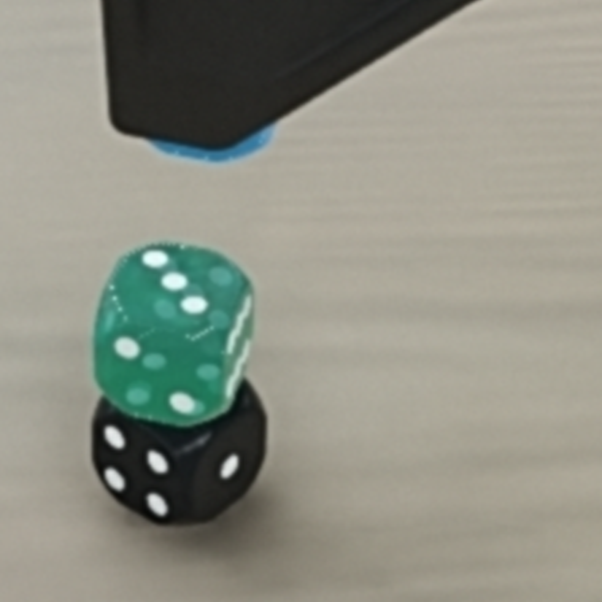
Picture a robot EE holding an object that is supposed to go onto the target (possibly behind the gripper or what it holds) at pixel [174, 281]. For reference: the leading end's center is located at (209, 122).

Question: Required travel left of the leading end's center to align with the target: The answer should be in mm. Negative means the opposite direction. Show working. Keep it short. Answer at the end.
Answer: Leading end at (209, 122), target at (174, 281)
Gap along the axis ≈ 21.3 mm
Pushed straight on, it lands at (206, 286)
Its miss has a component of 32.1 px right
Scale that way ≈ 9.75 px/mm
Offset = 32.1 / 9.75 = 3.3 mm
Final answer: +3.3
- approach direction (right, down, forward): [-0.06, 0.74, 0.67]
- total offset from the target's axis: 3.4 mm
